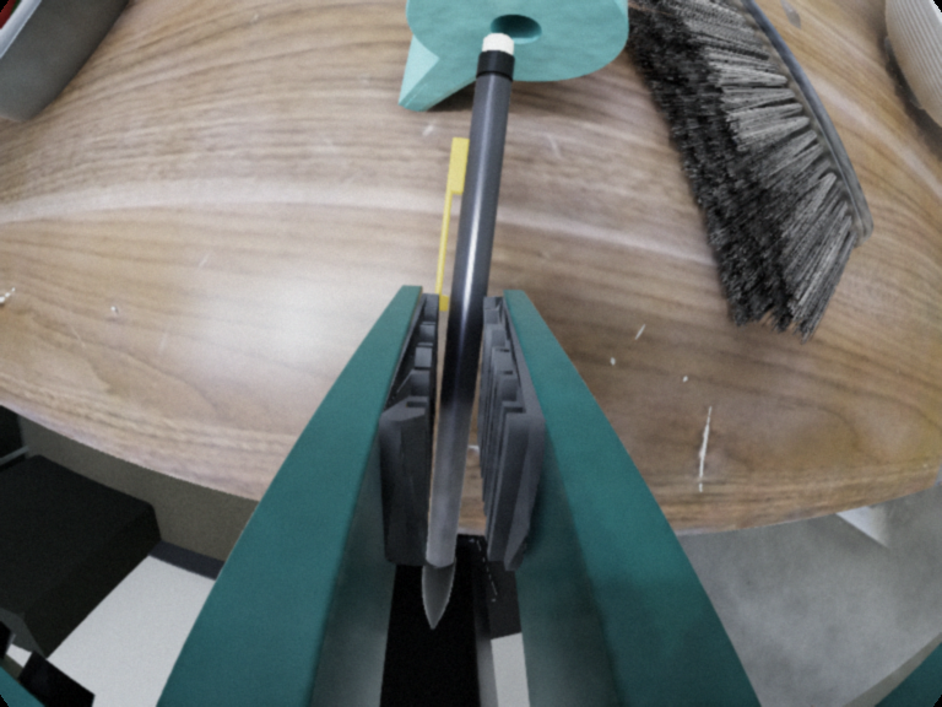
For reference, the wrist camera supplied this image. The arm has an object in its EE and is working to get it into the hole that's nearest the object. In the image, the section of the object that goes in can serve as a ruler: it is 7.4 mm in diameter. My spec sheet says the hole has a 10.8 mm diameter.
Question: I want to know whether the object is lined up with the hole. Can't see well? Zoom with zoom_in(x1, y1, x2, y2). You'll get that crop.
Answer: zoom_in(420, 0, 620, 200)
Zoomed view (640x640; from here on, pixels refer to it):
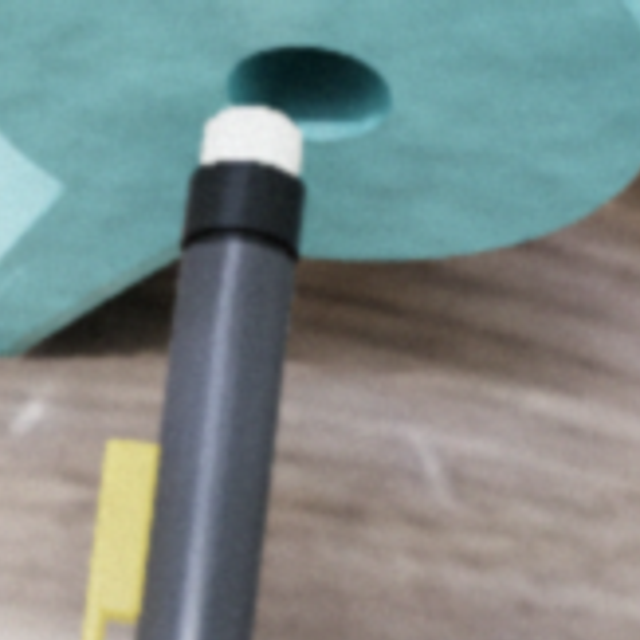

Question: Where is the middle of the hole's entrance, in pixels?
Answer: (309, 95)

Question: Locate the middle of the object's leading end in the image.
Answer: (255, 124)

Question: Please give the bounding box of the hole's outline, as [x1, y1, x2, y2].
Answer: [225, 46, 392, 139]

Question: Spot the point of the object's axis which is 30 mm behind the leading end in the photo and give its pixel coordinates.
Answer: (204, 544)

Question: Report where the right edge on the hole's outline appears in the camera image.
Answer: (392, 107)

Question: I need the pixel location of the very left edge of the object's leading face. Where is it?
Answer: (207, 119)

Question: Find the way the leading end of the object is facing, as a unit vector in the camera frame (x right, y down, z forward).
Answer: [0.11, -0.96, -0.25]

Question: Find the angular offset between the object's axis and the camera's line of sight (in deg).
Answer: 59 degrees

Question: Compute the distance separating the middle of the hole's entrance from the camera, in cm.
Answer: 9.2 cm

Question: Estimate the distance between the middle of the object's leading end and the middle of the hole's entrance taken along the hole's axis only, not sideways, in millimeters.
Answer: 3 mm

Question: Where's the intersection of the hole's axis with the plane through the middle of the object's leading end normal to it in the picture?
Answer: (305, 128)

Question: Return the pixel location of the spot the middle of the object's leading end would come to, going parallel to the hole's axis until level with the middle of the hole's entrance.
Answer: (260, 90)

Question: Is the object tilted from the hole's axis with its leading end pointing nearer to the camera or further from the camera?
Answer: Nearer

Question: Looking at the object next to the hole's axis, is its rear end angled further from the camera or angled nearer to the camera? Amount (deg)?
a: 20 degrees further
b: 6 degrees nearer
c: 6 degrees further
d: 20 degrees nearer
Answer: c

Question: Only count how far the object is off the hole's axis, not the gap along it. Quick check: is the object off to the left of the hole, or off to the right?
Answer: It's off to the left.

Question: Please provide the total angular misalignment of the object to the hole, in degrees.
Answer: 6 degrees
